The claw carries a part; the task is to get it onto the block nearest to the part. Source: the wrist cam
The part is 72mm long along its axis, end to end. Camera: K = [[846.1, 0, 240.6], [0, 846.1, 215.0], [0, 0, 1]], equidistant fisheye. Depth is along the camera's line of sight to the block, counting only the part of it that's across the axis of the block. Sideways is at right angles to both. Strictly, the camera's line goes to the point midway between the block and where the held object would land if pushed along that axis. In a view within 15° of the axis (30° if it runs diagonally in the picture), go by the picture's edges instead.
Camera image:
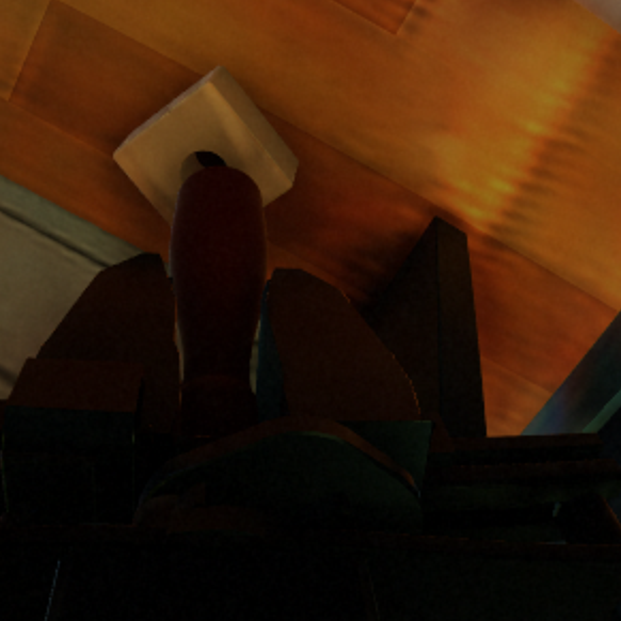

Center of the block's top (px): [200, 171]
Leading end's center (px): [219, 200]
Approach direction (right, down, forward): [0.15, -0.40, 0.91]
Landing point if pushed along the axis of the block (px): [232, 172]
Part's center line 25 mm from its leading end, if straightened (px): [195, 254]

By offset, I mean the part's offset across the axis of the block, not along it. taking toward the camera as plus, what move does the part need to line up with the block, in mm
-3 mm

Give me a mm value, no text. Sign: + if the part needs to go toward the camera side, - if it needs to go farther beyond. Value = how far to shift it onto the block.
-3

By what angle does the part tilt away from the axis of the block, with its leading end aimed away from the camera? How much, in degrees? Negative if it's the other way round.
-7.4

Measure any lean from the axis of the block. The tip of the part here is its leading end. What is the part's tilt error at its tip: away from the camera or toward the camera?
The tip is off by 7.4° toward the camera.

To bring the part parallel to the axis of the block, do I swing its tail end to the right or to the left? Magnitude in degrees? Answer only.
13.4° left
